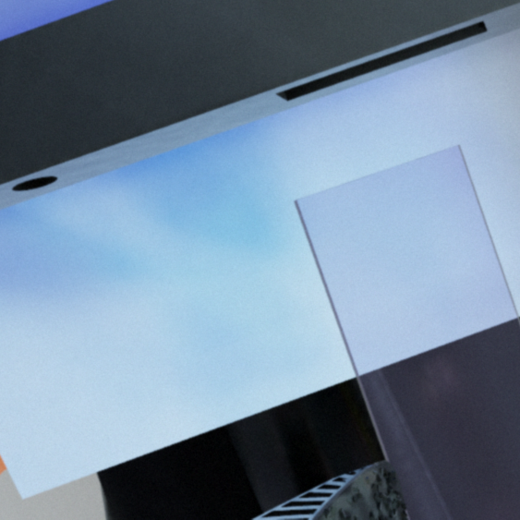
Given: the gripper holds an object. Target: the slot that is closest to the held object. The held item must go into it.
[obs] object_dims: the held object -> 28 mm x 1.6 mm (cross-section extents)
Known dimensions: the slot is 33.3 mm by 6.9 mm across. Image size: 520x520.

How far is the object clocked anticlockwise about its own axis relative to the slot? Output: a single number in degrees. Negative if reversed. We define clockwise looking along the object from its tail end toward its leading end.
5.6
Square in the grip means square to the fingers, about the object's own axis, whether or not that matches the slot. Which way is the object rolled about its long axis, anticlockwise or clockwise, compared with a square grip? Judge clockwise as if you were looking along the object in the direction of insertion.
anticlockwise
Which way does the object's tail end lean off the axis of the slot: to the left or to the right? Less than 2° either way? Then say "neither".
neither
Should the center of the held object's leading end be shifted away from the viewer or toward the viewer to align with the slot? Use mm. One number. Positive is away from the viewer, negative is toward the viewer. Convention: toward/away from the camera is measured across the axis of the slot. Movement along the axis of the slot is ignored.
-7.1
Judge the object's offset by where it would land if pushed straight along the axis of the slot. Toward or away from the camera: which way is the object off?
Away from the camera
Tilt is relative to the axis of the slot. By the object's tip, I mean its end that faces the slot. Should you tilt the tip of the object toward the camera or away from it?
away
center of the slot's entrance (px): (382, 62)
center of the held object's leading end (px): (375, 173)
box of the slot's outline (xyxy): [275, 20, 487, 101]
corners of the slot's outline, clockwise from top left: (275, 93), (483, 20), (487, 31), (287, 101)
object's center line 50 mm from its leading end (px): (478, 467)
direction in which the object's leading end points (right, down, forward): [-0.33, -0.94, -0.06]
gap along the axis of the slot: 15.0 mm
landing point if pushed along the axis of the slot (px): (347, 84)
